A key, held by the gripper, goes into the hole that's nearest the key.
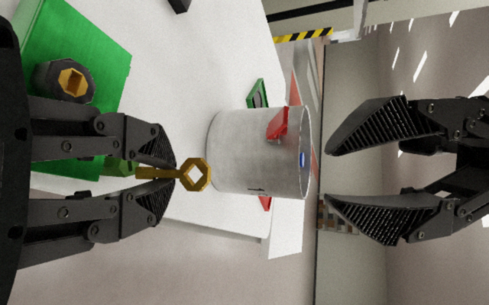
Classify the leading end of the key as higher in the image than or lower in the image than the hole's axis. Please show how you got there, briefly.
Leading end at (135, 172), hole at (129, 164)
Gap along the axis ≈ 4.5 mm
Pushed straight in, it lands at (131, 172)
Its miss has a component of 7.5 px toward the bottom of the picture
Scale that way ≈ 1.14 px/mm
Offset = 7.5 / 1.14 = 6.6 mm
So: Lower
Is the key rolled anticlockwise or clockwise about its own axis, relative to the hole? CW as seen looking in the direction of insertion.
Clockwise
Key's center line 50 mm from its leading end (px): (182, 174)
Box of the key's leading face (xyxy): [134, 166, 137, 178]
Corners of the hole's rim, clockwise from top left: (127, 158), (131, 157), (132, 170), (128, 171)
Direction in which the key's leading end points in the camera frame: [-0.92, 0.01, 0.38]
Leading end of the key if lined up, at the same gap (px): (133, 165)
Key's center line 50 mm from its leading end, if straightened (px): (182, 175)
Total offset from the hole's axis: 7.2 mm
